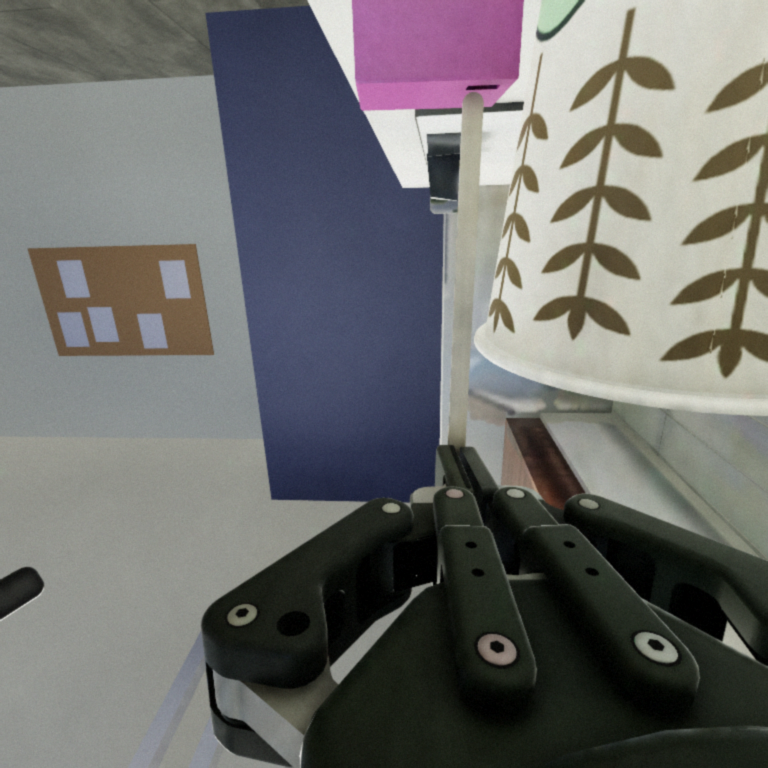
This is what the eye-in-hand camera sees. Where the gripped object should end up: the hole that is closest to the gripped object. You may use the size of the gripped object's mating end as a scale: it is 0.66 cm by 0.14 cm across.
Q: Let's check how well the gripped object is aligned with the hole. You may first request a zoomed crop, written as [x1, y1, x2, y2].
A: [410, 70, 540, 200]
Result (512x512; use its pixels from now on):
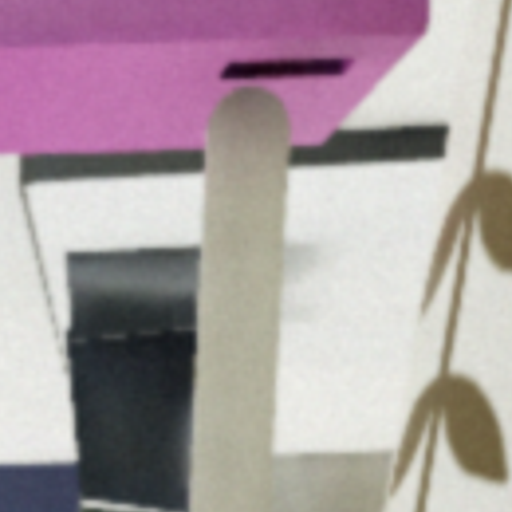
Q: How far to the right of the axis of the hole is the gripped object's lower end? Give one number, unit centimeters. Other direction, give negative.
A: -0.28
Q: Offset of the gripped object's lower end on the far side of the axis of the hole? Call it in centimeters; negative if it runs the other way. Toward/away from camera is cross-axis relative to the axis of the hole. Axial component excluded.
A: -0.09
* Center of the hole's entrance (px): (286, 68)
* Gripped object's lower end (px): (250, 88)
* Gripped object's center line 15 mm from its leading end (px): (239, 296)
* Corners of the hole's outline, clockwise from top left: (228, 62), (358, 58), (343, 75), (217, 79)
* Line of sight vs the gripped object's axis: 71.2 degrees
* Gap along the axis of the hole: 0.13 cm
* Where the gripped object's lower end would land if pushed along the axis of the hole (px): (250, 68)
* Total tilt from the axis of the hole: 6.1 degrees
